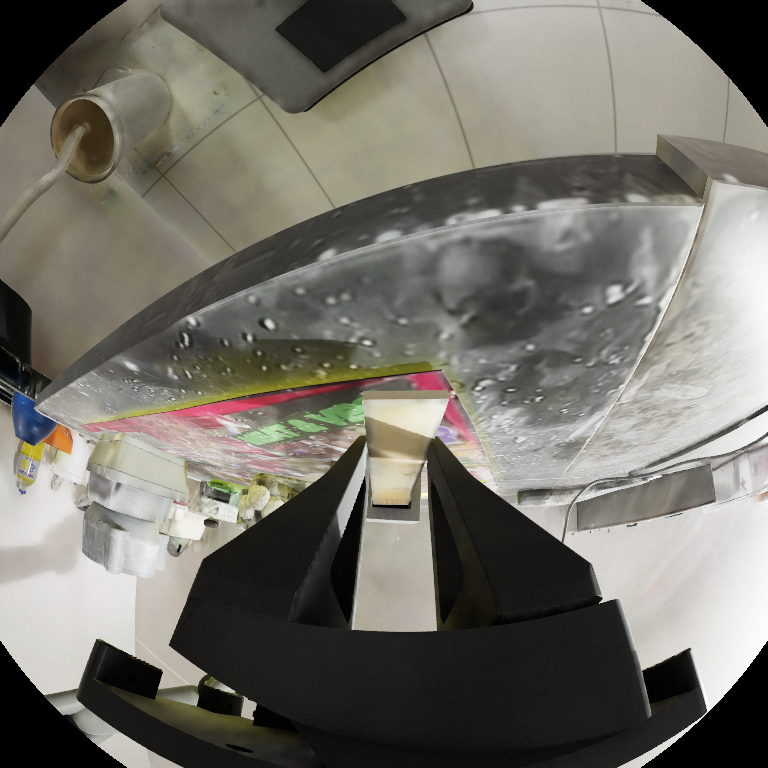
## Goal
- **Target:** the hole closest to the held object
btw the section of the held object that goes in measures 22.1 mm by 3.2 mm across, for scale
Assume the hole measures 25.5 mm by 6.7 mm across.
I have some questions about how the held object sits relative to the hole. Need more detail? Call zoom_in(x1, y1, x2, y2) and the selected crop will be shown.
zoom_in(320, 430, 420, 530)
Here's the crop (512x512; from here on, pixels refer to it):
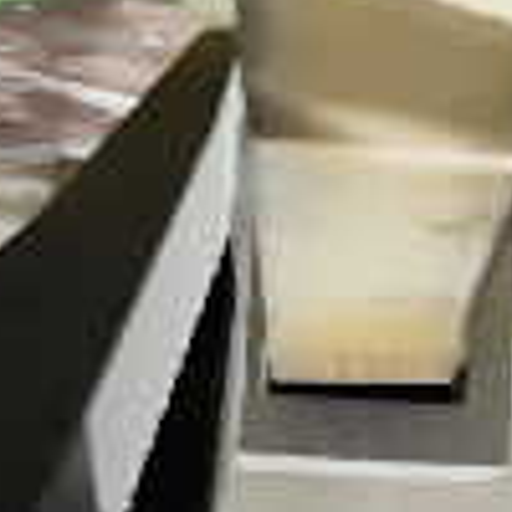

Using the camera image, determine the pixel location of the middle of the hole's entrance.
(364, 373)

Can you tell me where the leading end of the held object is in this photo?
(361, 371)

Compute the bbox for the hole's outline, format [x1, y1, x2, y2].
[259, 341, 467, 405]

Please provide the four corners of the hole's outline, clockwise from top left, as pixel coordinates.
(263, 341), (467, 352), (465, 405), (259, 393)

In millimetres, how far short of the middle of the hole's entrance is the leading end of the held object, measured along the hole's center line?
Unclear when looking along the axis: roughly 0 to 11 mm. A look from the side would help.

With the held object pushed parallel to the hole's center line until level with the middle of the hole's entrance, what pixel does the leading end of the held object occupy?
(361, 373)

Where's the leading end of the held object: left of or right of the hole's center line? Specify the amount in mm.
left, 0.3 mm

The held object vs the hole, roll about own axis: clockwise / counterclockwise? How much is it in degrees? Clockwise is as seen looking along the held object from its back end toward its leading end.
counterclockwise, 3°

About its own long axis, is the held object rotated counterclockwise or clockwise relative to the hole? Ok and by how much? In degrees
counterclockwise, 3°

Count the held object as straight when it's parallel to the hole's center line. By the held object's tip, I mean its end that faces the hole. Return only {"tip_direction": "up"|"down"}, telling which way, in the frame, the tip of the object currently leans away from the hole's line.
{"tip_direction": "down"}

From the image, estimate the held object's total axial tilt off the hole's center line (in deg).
6°

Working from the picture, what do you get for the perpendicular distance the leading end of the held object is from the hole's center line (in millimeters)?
0.3 mm
